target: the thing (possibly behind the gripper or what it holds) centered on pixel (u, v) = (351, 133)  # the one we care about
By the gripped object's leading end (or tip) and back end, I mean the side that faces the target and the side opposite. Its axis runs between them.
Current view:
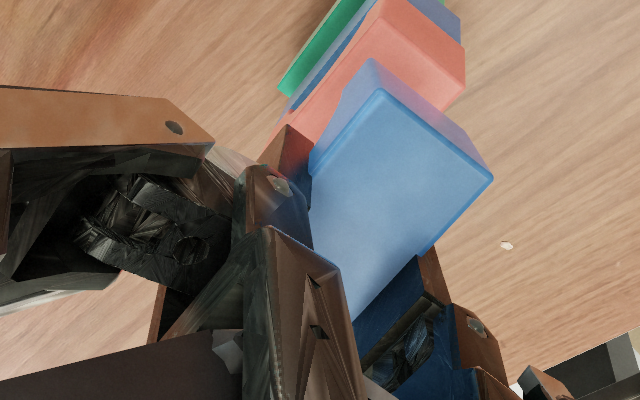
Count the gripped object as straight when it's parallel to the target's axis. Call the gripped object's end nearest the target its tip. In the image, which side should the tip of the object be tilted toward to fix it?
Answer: Right

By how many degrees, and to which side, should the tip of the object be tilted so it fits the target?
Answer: 6° to the right

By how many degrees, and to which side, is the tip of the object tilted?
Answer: 6° to the left

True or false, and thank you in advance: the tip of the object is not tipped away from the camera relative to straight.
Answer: False
